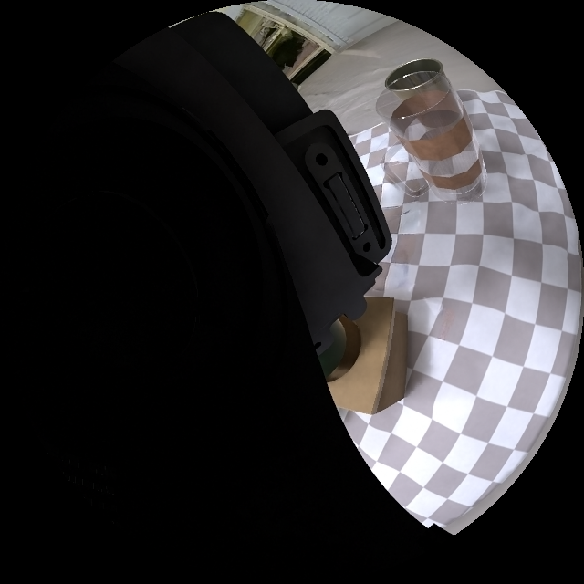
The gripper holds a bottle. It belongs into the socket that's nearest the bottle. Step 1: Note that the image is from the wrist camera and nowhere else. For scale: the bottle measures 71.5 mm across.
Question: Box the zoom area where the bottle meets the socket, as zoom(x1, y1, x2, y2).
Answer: zoom(270, 300, 410, 440)
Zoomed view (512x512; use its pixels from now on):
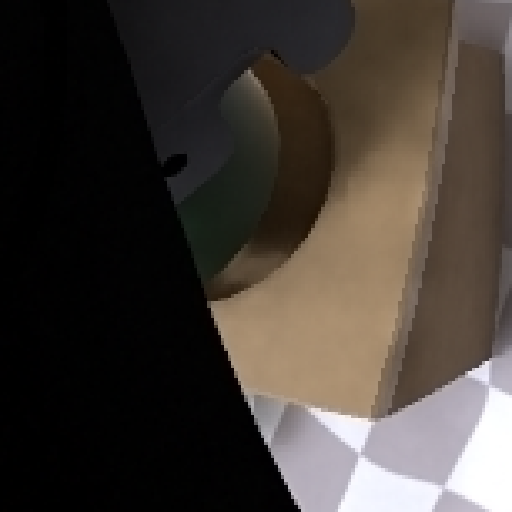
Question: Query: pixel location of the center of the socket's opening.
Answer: (189, 161)
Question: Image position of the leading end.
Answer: (139, 173)
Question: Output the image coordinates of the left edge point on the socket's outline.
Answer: (60, 184)
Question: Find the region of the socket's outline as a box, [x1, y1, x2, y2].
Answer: [61, 30, 334, 305]
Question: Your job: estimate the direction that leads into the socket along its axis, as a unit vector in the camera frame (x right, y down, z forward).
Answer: [0.47, 0.51, 0.72]
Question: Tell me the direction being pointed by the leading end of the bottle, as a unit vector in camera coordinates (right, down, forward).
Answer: [0.55, 0.60, 0.57]
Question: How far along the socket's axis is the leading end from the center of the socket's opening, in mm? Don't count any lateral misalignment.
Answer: 7.8 mm
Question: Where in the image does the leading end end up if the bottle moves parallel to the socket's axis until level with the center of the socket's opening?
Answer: (152, 182)
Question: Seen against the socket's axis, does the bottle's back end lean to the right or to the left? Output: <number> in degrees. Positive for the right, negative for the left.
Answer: -6
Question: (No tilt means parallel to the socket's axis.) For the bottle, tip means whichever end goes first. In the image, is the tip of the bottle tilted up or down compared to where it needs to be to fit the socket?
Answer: down
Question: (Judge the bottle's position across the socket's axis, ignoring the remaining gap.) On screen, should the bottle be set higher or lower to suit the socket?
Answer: higher
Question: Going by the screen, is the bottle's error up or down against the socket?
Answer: The error is down on the screen.
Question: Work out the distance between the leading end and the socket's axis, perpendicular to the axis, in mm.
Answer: 10.8
